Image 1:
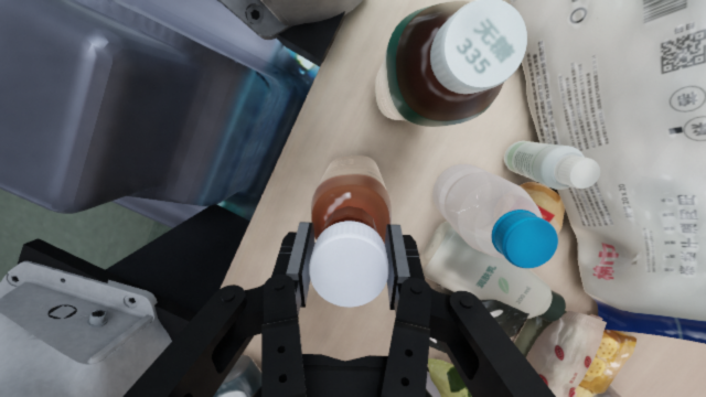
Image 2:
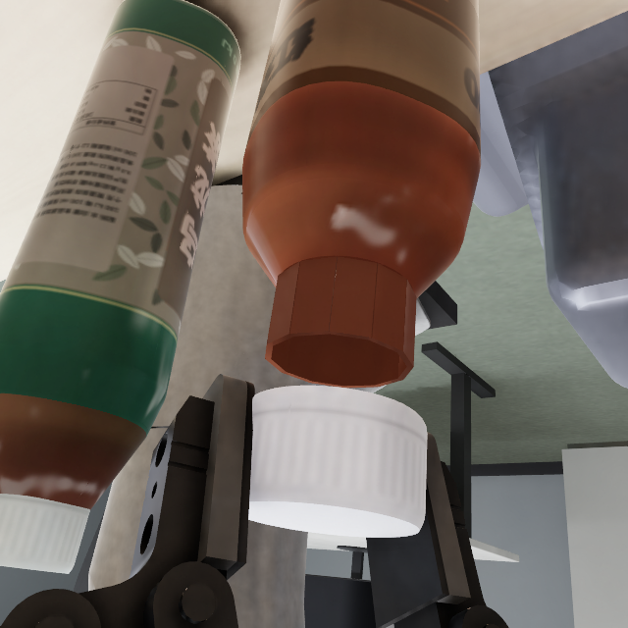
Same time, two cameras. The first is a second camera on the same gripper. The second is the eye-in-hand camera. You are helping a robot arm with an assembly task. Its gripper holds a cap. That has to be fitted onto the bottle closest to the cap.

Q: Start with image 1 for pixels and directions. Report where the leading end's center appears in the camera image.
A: (349,253)

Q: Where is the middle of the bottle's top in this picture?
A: (349,241)

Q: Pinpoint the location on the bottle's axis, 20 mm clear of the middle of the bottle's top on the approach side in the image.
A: (348,256)

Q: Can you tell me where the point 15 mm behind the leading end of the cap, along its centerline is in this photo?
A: (349,267)

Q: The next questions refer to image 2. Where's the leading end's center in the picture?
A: (333,417)

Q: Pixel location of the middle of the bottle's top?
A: (337,362)

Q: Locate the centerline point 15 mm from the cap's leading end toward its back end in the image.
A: (326,490)

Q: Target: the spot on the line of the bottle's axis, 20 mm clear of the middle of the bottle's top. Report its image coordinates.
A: (328,452)

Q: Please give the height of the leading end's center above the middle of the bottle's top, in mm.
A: 13.0

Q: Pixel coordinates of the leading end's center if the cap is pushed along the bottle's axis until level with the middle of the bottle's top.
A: (339,360)

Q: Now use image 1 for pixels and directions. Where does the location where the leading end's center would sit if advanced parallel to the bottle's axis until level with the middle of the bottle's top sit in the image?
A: (350,244)

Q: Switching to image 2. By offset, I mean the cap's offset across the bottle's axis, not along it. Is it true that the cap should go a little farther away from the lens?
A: Yes

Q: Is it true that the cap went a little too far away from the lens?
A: No

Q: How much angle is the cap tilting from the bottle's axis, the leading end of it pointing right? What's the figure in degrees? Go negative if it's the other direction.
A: 0

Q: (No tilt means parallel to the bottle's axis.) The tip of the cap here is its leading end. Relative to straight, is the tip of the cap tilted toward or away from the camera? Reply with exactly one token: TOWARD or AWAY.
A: AWAY

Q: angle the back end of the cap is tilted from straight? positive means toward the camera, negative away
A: +2°
